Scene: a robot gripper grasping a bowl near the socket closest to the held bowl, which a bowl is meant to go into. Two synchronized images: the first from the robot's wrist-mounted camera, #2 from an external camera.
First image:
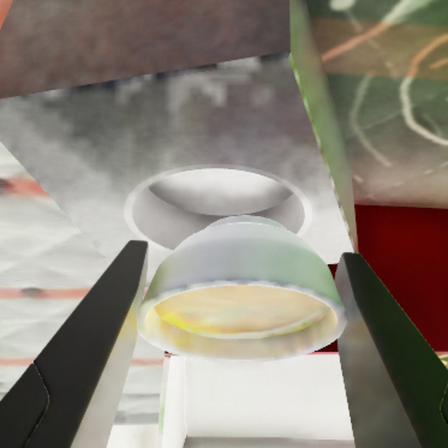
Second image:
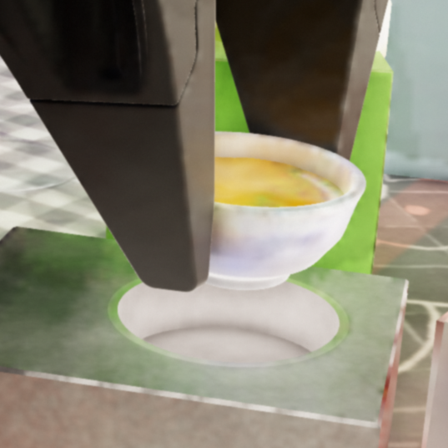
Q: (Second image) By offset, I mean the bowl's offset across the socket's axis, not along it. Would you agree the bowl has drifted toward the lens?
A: No
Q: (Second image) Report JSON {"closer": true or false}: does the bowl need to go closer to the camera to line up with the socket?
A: {"closer": true}
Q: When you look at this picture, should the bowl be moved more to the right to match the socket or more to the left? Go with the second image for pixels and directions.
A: left
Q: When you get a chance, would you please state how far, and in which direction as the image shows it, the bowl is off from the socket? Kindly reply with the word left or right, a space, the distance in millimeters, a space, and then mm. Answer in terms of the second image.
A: right 0.8 mm
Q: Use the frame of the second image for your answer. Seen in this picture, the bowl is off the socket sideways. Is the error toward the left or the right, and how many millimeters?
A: Toward the right, 0.8 mm
